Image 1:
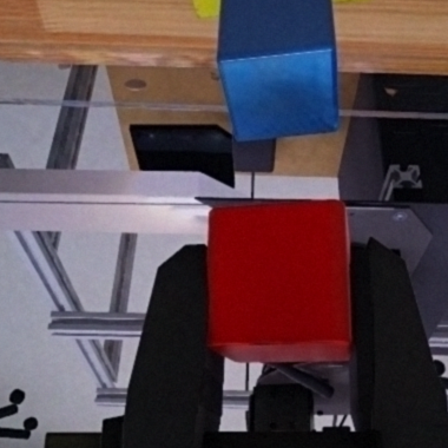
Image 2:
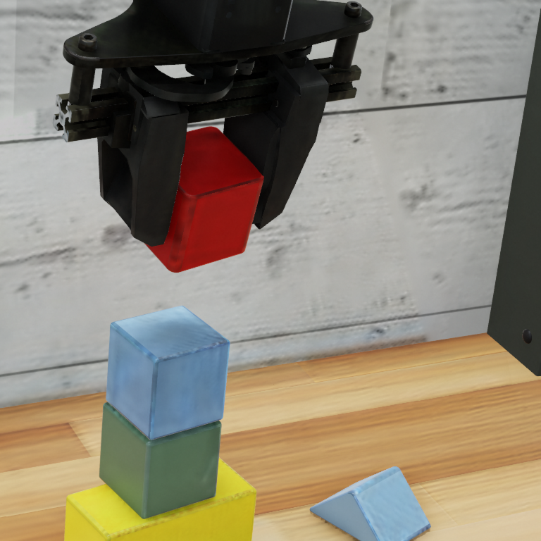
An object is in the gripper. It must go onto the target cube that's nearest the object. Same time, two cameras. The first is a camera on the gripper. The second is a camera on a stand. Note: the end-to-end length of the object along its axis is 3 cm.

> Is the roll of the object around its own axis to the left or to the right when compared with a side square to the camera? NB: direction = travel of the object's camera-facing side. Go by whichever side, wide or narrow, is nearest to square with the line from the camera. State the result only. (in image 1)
left
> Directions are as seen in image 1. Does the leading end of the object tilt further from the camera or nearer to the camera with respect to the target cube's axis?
nearer
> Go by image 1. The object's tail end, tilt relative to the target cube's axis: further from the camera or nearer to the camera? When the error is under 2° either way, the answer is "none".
further
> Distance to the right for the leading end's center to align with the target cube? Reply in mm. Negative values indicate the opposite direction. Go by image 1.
-0.1
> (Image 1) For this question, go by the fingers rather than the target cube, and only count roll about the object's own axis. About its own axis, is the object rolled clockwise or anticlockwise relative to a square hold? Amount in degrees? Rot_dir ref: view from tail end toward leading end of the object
6° anticlockwise
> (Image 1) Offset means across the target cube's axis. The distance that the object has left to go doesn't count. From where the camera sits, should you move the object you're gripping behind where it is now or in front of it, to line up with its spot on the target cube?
In front
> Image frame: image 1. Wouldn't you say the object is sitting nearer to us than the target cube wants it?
No
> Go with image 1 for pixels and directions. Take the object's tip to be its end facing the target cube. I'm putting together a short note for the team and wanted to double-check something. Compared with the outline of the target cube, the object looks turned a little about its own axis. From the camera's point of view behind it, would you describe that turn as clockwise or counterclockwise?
Counterclockwise
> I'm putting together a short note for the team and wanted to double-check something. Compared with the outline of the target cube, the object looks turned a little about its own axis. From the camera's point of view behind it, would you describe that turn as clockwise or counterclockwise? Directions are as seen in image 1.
Counterclockwise
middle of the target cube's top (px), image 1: (281, 99)
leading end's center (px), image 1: (283, 225)
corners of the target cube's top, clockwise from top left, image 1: (214, 59), (337, 46), (340, 134), (235, 143)
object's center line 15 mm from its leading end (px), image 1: (284, 287)
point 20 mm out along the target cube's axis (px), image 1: (282, 158)
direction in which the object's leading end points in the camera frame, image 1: [0.00, -0.96, 0.27]
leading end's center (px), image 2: (184, 236)
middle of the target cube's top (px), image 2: (170, 330)
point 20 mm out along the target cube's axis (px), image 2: (174, 275)
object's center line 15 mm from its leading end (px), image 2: (193, 198)
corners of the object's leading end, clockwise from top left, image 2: (120, 219), (197, 198), (248, 252), (171, 276)
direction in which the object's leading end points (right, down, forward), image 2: [-0.21, 0.75, 0.62]
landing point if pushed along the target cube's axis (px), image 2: (177, 337)
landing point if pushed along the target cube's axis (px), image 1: (282, 113)
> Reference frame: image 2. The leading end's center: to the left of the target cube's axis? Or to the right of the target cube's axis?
right
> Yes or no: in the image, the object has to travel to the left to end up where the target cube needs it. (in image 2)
Yes
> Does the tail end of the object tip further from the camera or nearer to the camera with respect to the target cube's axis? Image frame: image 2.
nearer
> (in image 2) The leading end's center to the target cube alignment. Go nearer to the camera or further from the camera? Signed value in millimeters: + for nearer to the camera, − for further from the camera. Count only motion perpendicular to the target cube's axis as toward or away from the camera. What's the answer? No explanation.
-4.2
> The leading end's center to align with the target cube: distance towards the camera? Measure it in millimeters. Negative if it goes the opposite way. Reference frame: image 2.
-4.2
